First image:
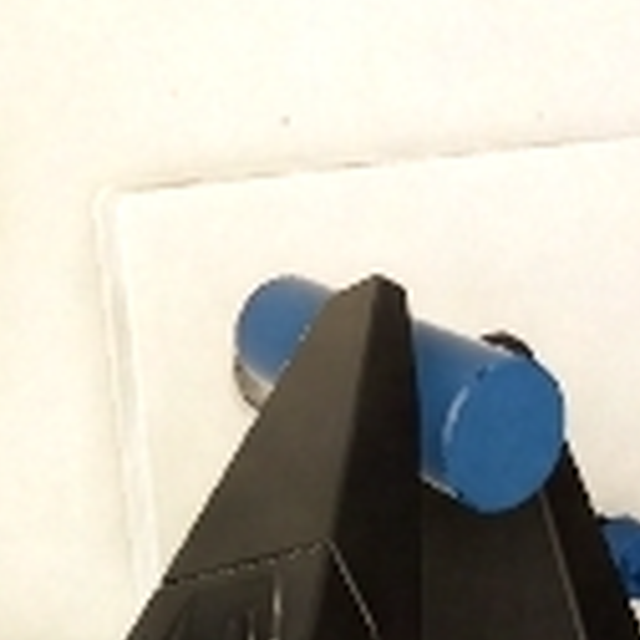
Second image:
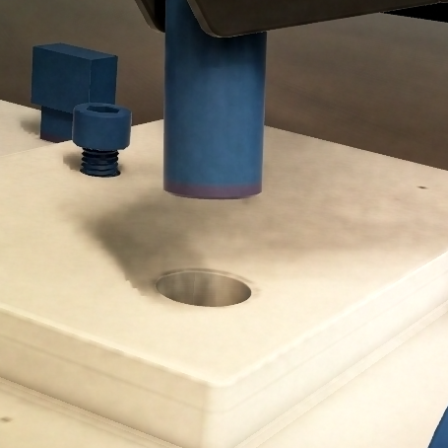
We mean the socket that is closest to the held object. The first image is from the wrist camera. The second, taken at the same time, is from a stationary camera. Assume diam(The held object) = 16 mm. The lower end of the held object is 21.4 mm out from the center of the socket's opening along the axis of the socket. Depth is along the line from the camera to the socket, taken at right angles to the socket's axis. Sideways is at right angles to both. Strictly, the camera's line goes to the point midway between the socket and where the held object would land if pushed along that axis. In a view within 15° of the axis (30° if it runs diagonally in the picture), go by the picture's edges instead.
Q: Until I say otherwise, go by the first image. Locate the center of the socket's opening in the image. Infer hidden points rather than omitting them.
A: [284, 365]
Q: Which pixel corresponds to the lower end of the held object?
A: [284, 330]
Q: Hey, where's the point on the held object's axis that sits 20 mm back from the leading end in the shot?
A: [358, 365]
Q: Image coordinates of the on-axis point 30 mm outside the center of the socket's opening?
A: [357, 406]
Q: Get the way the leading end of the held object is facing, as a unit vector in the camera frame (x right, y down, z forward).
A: [-0.50, -0.12, 0.85]
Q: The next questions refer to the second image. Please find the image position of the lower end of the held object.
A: [212, 192]
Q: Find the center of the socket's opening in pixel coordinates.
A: [203, 287]
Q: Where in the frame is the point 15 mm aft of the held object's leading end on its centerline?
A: [214, 99]
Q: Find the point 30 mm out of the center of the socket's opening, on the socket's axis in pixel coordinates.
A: [218, 123]
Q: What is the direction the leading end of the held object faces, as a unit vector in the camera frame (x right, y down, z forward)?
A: [-0.05, 0.98, 0.19]
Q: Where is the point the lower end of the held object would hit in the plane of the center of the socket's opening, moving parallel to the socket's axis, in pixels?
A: [201, 314]
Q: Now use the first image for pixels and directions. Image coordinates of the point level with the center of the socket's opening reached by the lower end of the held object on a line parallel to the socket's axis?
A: [240, 309]
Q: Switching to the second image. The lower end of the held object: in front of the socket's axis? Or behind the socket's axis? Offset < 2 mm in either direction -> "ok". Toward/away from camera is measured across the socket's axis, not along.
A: in front
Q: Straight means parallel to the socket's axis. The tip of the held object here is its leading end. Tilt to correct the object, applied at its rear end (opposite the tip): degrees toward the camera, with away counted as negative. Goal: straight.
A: 8°
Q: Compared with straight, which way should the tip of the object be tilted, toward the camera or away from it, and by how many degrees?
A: Away from the camera, 8°
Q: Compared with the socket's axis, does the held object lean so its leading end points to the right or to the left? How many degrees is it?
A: 4 degrees right
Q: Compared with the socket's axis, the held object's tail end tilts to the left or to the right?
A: left
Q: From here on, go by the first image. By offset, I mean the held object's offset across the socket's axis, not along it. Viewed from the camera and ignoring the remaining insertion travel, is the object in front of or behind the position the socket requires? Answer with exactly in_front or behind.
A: in_front
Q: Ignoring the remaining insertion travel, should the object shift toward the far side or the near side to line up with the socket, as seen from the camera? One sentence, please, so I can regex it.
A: It should shift toward the far side.
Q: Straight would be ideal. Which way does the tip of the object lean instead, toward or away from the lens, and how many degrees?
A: Toward the lens, 9°
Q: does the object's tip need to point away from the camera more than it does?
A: yes
